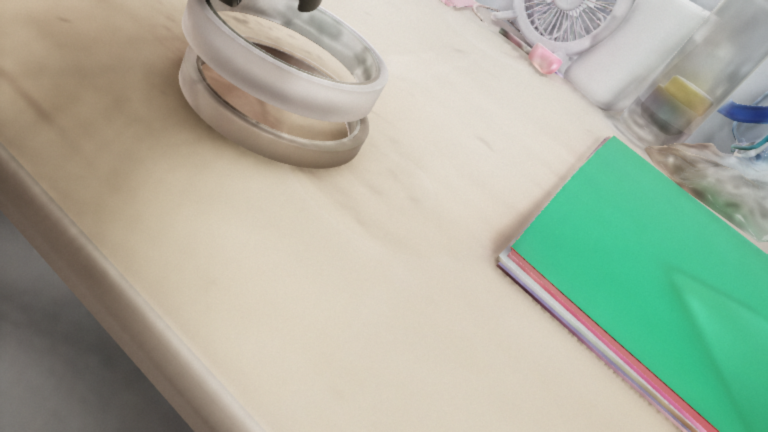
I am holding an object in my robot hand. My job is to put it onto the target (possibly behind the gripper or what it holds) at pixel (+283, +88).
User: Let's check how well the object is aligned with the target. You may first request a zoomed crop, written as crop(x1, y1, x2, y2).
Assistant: crop(80, 0, 440, 360)
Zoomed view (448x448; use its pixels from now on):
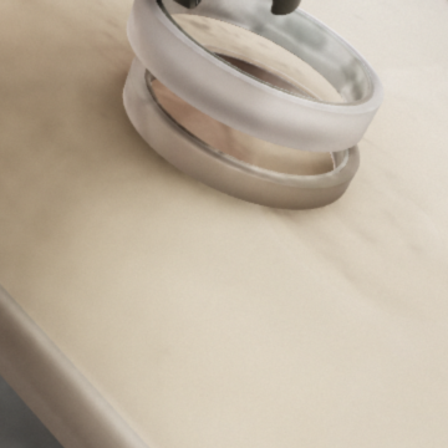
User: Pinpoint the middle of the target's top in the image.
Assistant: x=253, y=109
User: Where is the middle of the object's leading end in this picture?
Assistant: x=254, y=74
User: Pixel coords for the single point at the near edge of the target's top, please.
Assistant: x=229, y=167
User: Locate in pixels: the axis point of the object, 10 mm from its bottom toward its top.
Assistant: x=264, y=51
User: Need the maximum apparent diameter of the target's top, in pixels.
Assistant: 251
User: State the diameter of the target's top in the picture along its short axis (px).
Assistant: 108
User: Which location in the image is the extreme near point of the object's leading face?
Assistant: x=230, y=127
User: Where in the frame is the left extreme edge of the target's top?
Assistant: x=136, y=53
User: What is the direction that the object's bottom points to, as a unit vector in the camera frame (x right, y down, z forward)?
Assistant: [-0.47, 0.71, 0.53]
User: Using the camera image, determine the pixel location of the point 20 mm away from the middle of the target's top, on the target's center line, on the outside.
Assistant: x=274, y=62
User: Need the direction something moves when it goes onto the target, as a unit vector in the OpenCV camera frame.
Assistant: [-0.46, 0.70, 0.54]
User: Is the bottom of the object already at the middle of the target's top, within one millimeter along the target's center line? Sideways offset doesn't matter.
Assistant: no
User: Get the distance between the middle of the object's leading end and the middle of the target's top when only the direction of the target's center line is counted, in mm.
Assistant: 5.8
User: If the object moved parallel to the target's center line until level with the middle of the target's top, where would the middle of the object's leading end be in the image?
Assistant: x=248, y=88
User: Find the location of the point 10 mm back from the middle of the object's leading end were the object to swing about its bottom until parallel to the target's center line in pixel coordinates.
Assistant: x=264, y=51
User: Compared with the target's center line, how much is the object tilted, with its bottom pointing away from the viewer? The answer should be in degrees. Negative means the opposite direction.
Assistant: -1
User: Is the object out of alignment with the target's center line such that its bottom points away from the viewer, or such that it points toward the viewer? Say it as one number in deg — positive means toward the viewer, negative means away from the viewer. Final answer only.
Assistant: 1
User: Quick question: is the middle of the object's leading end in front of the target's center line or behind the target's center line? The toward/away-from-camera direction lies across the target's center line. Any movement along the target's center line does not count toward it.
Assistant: behind
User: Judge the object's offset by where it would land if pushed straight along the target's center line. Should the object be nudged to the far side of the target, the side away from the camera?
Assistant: No
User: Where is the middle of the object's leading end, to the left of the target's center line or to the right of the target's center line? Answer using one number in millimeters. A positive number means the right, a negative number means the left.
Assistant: -4.8
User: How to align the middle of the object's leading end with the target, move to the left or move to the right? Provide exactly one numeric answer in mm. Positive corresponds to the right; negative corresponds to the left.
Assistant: 4.8
